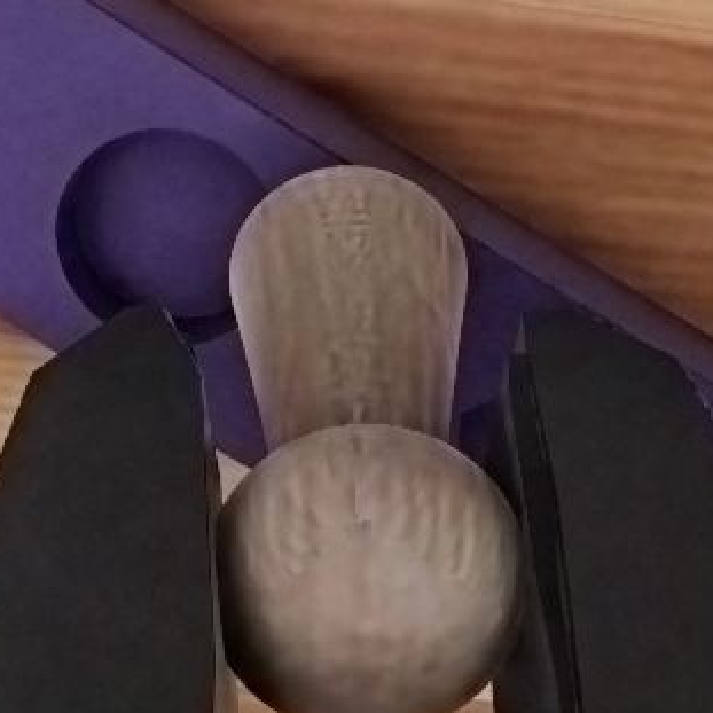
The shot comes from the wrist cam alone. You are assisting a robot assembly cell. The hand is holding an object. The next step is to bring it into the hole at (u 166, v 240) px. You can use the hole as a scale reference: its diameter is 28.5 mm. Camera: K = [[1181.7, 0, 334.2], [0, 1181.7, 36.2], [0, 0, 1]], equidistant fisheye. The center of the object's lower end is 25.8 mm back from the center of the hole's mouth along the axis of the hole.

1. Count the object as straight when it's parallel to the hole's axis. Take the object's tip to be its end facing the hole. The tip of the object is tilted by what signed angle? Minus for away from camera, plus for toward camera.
+3°
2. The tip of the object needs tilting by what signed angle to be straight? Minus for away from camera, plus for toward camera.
-3°
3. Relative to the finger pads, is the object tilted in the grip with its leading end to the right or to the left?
Right
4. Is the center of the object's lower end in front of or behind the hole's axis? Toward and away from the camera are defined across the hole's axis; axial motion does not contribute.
In front
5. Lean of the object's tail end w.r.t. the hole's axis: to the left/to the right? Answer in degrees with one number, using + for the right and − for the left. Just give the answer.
4
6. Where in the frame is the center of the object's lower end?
x=348, y=275
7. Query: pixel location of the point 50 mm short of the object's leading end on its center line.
x=366, y=579
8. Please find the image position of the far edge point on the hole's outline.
x=135, y=339
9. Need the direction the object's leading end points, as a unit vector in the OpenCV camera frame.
[-0.01, -0.19, 0.98]
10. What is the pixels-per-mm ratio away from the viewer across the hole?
7.5
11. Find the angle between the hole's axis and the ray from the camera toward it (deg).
20°
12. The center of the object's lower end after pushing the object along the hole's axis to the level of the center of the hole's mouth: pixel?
x=352, y=207
